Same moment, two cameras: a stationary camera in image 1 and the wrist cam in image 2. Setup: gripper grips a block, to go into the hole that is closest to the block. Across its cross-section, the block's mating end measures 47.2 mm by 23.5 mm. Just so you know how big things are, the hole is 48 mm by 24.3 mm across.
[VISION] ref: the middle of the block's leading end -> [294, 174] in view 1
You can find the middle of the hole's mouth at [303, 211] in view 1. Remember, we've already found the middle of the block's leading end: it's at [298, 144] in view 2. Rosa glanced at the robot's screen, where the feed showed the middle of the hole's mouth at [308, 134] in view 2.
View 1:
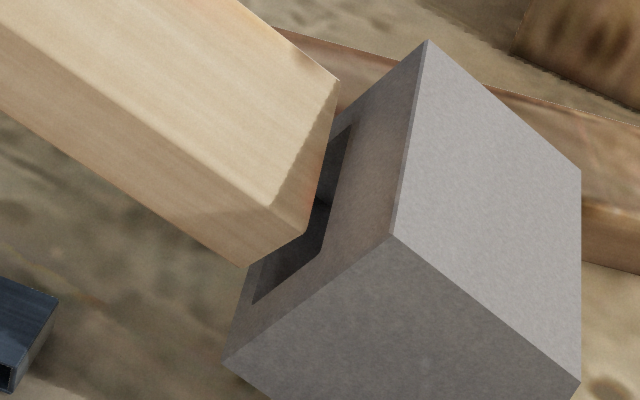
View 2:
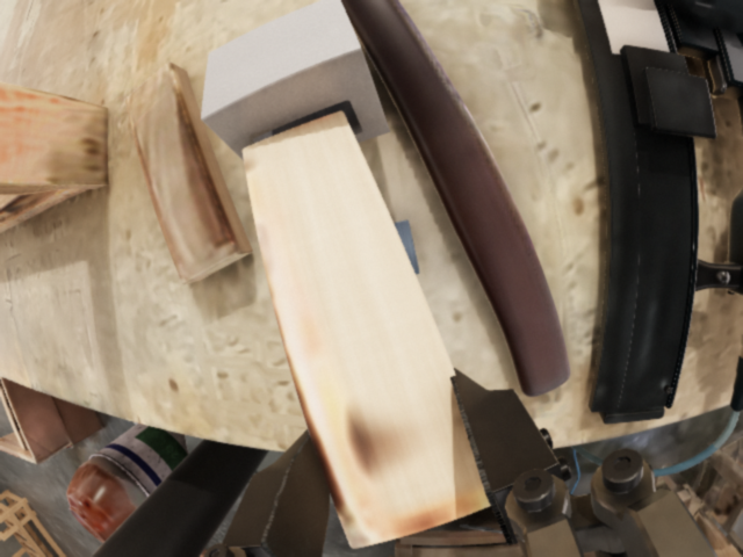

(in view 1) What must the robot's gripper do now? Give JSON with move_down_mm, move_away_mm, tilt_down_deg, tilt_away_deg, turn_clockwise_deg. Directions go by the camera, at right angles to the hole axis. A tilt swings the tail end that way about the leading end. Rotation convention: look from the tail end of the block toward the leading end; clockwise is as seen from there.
{"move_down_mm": 5.4, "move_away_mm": -2.0, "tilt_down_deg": -2, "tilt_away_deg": 7, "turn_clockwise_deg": -8}
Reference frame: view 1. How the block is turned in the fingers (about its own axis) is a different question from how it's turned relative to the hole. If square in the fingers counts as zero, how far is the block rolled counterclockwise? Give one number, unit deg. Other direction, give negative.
-8.7
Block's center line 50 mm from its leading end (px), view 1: [120, 49]
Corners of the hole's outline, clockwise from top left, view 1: [289, 175], [352, 122], [320, 253], [250, 307]
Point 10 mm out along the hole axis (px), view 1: [270, 185]
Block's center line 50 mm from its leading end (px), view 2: [326, 233]
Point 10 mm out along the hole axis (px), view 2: [311, 150]
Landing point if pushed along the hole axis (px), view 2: [296, 134]
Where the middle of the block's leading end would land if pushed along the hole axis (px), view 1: [315, 191]
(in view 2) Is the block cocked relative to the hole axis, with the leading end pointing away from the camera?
Yes
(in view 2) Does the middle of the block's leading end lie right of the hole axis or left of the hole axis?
Left
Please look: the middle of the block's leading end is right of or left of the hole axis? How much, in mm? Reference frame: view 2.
Left, 6 mm
